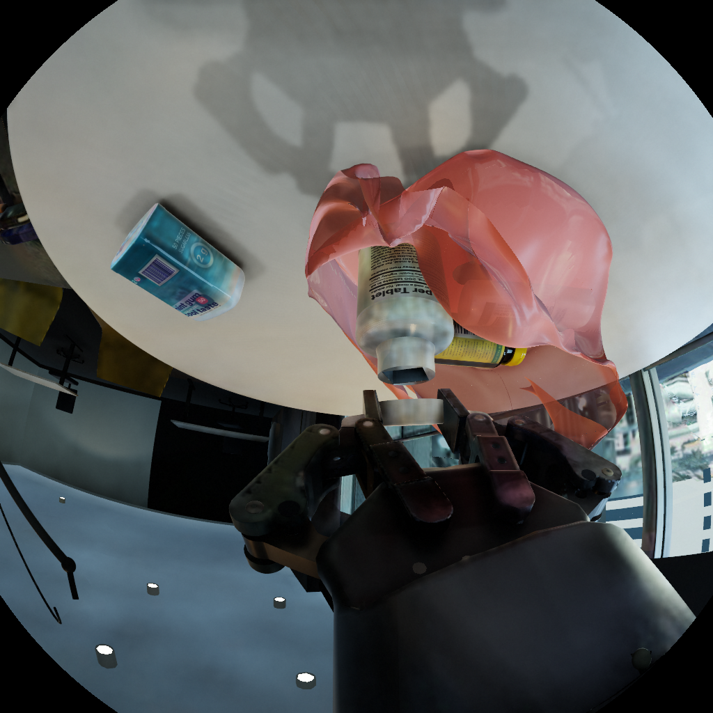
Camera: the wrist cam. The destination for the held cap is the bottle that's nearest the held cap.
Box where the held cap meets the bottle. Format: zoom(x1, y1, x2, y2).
zoom(350, 350, 450, 450)
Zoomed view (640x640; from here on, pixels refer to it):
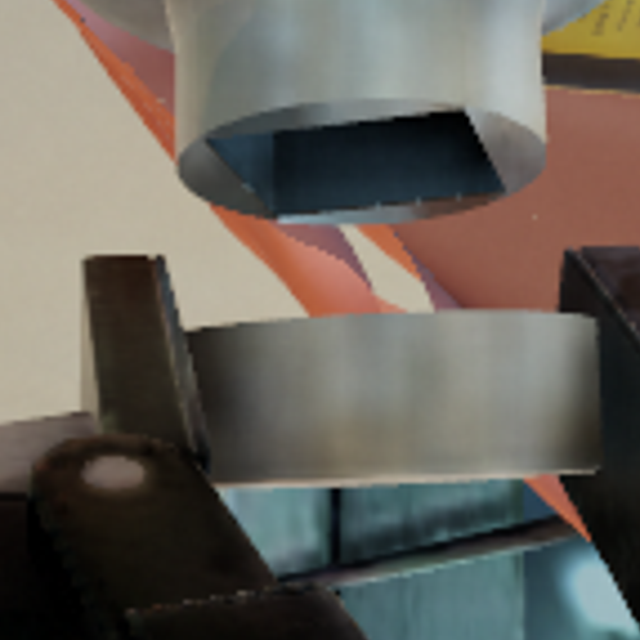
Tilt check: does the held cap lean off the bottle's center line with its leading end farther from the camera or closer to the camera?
Closer
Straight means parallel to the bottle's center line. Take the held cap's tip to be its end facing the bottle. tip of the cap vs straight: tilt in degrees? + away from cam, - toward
-10°
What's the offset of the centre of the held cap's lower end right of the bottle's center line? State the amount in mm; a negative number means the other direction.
0
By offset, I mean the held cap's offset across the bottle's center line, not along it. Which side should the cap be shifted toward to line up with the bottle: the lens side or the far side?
the lens side
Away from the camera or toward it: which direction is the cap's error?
Away from the camera.
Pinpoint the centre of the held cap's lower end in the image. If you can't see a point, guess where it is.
(372, 335)
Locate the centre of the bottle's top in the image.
(362, 168)
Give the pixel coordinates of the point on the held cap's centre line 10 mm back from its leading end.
(376, 450)
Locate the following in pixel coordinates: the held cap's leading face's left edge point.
(149, 344)
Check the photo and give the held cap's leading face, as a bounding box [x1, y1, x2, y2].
[147, 310, 597, 355]
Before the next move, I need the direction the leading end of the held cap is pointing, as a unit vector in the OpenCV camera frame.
[-0.01, -0.97, 0.24]
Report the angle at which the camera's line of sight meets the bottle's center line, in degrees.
70°
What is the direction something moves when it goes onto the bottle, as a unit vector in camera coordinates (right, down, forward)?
[0.03, -0.92, 0.40]
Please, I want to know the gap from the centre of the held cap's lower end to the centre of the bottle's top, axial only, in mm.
11 mm
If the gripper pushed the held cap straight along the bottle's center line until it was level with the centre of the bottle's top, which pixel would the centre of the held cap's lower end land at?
(369, 216)
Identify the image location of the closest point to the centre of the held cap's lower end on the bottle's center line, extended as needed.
(366, 295)
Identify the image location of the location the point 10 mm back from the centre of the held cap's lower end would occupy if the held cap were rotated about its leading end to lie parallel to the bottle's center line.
(375, 447)
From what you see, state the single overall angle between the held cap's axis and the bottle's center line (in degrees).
10°
